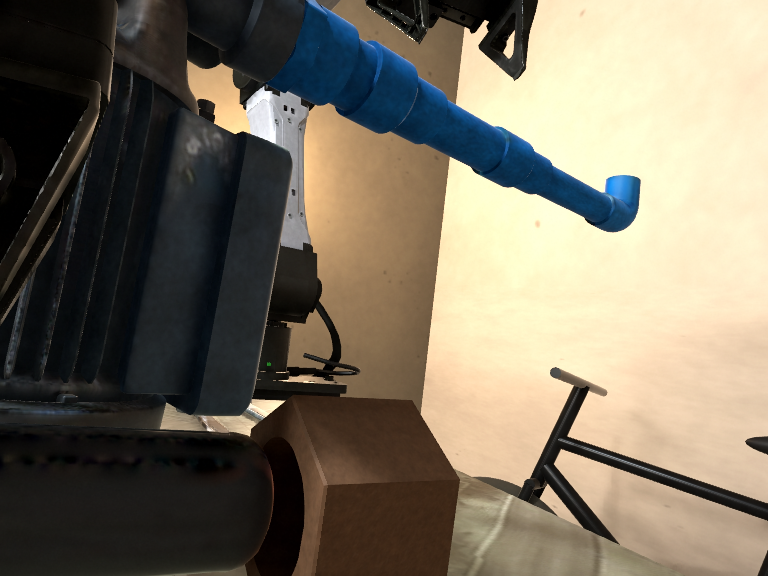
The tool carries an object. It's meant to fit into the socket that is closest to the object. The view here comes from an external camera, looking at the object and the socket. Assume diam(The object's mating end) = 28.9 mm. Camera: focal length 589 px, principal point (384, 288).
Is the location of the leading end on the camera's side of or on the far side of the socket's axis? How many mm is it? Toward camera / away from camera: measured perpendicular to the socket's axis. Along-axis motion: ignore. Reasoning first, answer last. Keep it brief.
Leading end at (257, 498), socket at (274, 509)
Gap along the axis ≈ 1.6 mm
Pushed straight in, it lands at (264, 498)
Its miss has a component of 9.9 px away from the camera
Scale that way ≈ 1.7 px/mm
Offset = 9.9 / 1.7 = 5.8 mm
Final answer: 5.8 mm to the far side

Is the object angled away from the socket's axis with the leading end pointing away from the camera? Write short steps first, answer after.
Leading end at (257, 498)
30 mm back along its center line: (113, 501)
If it were straight, that would be at (112, 506)
The difference has a component of 0.7 px towards the camera
At about 0.84 px/mm, that's 0.7 / 0.84 = 0.8 mm
Its rear end leans asin(0.8 / 30) = 2° that way, so its leading end points away from the camera
Final answer: yes

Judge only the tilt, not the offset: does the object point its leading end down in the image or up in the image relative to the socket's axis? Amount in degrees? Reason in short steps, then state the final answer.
Leading end at (257, 498)
30 mm back along its center line: (113, 501)
If it were straight, that would be at (112, 506)
The difference has a component of 4.5 px up in the image
At about 5.42 px/mm, that's 4.5 / 5.42 = 0.8 mm
Its rear end leans asin(0.8 / 30) = 2° that way, so its leading end points down in the image
Final answer: 2° down
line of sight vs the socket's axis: 68°
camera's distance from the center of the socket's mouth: 13.8 cm
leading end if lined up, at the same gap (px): (267, 509)
